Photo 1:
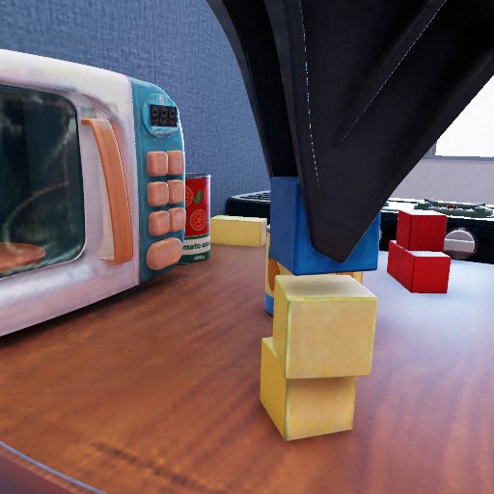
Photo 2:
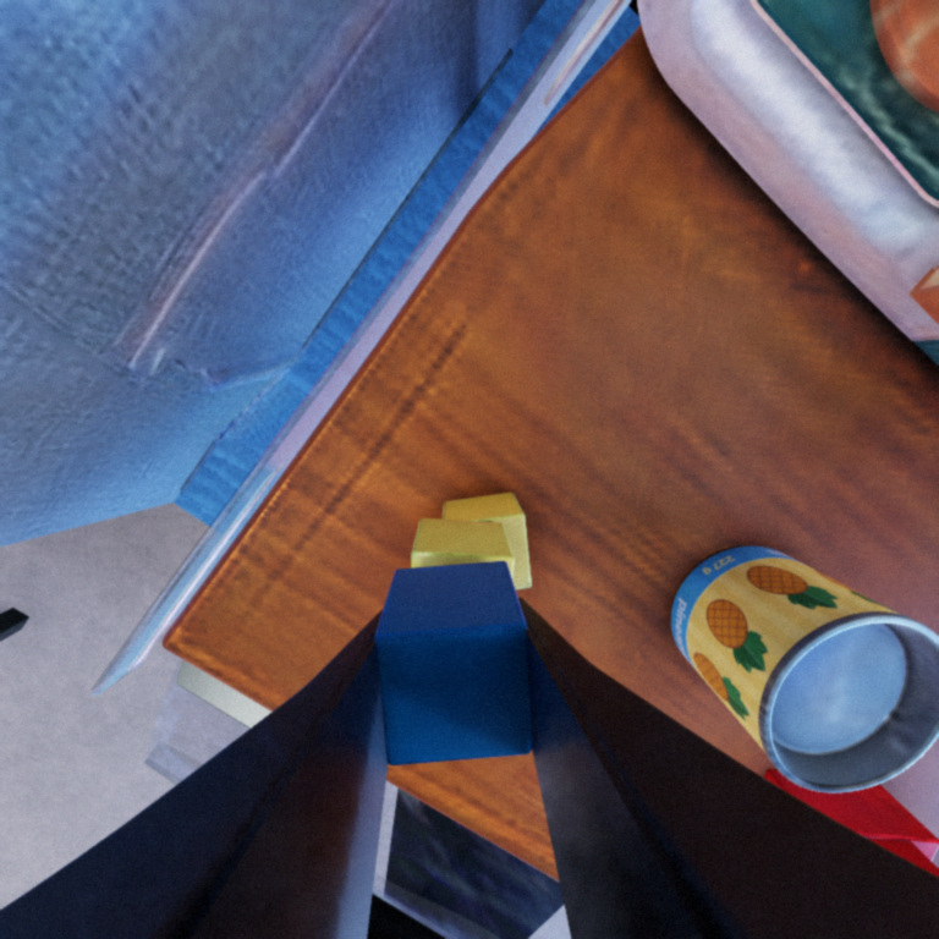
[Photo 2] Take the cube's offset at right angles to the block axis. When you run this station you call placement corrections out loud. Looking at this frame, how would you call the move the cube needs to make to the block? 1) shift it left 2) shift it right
2
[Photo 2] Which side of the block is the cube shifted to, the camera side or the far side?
The camera side, 1.8 mm.
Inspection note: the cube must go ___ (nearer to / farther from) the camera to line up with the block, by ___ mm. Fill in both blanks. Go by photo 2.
Farther from, 1.8 mm
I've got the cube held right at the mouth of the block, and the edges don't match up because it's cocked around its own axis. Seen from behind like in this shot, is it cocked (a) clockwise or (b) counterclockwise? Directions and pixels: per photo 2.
b
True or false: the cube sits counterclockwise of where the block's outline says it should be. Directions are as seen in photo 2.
True.
